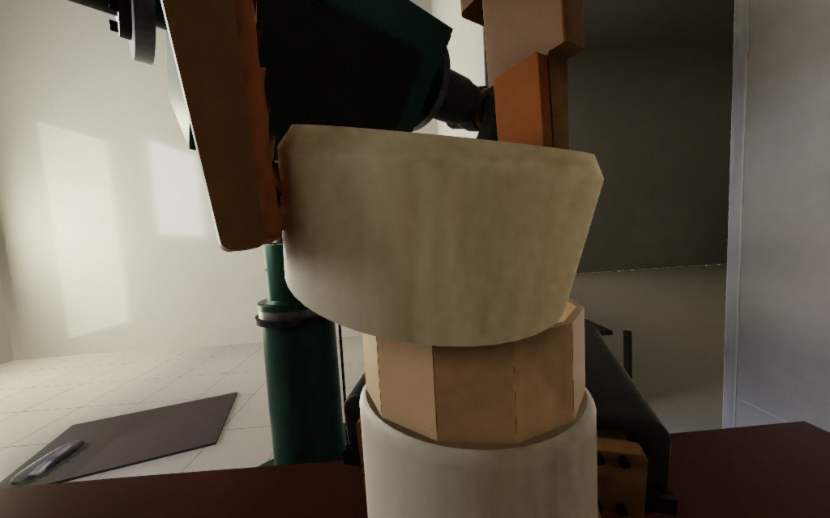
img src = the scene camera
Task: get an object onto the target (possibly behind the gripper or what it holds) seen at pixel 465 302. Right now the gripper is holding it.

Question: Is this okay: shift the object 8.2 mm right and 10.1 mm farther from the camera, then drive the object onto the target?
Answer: No. Swing the object's top 10 deg left and 15 deg farther from the camera, pivoting on its bottom. Then make that move, and push it straight on.

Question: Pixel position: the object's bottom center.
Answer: [425, 266]

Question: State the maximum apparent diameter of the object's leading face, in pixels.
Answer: 281 px

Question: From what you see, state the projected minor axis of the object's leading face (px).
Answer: 113 px

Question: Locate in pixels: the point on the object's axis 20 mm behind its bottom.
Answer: [437, 161]

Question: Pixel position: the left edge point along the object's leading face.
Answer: [298, 251]

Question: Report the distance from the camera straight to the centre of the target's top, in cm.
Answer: 7.2 cm

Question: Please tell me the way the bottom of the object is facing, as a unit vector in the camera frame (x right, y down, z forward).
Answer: [-0.10, 0.93, 0.35]

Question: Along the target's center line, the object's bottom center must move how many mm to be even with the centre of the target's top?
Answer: 9.9 mm

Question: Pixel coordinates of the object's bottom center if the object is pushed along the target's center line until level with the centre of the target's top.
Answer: [428, 315]
